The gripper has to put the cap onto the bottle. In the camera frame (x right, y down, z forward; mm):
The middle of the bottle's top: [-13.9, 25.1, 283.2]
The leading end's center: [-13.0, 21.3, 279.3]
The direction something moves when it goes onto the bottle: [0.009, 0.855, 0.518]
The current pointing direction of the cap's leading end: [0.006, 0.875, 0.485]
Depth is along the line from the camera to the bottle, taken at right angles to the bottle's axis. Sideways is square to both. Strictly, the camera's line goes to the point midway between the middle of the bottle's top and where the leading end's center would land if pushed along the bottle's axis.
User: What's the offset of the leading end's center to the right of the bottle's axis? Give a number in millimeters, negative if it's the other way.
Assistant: 0.8
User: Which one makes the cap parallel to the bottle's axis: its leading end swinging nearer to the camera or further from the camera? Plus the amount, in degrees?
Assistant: 2 degrees further
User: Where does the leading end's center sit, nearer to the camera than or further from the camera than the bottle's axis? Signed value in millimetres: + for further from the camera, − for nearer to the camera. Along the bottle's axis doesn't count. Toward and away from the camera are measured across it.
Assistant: -1.5
